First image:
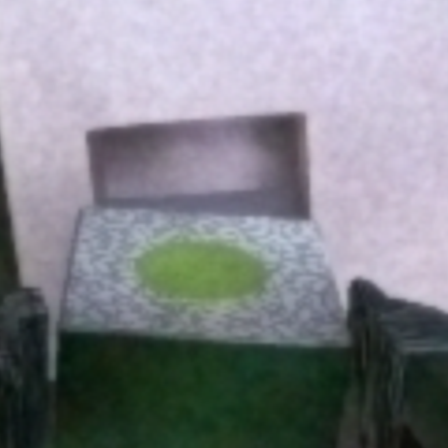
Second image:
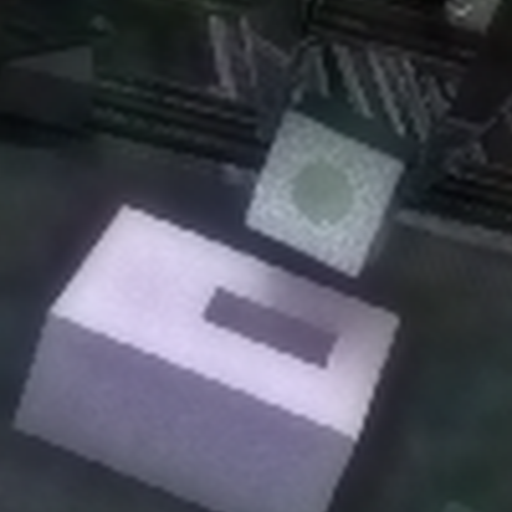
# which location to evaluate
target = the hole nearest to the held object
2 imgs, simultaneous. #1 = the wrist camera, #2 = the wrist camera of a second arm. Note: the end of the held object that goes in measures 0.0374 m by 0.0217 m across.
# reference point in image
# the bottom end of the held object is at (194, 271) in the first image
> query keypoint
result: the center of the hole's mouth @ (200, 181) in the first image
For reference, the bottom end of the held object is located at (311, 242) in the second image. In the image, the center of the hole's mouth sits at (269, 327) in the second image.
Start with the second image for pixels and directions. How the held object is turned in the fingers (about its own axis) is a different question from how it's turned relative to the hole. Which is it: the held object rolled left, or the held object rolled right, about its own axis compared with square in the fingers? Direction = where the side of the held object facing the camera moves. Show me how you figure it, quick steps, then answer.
Across its leading end, its midline runs from (254, 215) to (368, 269)
Square in the fingers, that would run from (253, 216) to (369, 267)
So it's rolled about 4° left
Answer: left
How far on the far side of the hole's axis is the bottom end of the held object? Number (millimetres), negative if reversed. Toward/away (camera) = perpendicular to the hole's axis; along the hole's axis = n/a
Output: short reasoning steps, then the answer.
The second image: leading end at (311, 242), hole at (269, 327)
The first image: leading end at (194, 271), hole at (200, 181)
Let g be the gap along the axis, d the offset away from the second image's camera, and s the offset to the right in the second image
s ≈ 1.8 mm
In the second image it looks 27.3 mm out along the axis: 0.89 g + 0.46 d = 27.3
In the first image it looks 14.2 mm out along the axis: 0.38 g + 0.92 d + 0.06 s = 14.2
Solving: g = 28.9 mm, d = 3.4 mm
Answer: +3.4
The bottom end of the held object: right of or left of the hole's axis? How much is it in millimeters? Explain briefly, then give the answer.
Leading end at (311, 242), hole at (269, 327)
Gap along the axis ≈ 29.0 mm
Pushed straight in, it lands at (277, 324)
Its miss has a component of 6.1 px right
Scale that way ≈ 3.35 px/mm
Offset = 6.1 / 3.35 = 1.8 mm
Answer: 1.8 mm right
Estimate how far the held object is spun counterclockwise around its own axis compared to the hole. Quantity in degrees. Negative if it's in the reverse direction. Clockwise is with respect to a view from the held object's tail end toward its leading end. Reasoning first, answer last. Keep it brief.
Across its leading end, its midline runs from (254, 215) to (368, 269)
Matched to the hole, that would run from (252, 218) to (370, 265)
So it's rolled about 9° clockwise
Answer: -9
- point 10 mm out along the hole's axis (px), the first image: (201, 203)
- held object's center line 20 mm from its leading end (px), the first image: (195, 336)
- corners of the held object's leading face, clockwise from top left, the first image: (78, 203), (318, 218), (302, 333), (74, 320)
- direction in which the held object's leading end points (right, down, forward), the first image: [-0.04, -0.34, 0.94]
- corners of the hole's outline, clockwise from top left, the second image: (217, 286), (338, 335), (324, 369), (199, 318)
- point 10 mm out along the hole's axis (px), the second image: (281, 299)
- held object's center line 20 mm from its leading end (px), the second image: (335, 181)
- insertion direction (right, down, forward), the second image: [-0.27, 0.78, 0.57]
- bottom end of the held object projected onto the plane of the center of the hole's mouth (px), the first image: (192, 199)
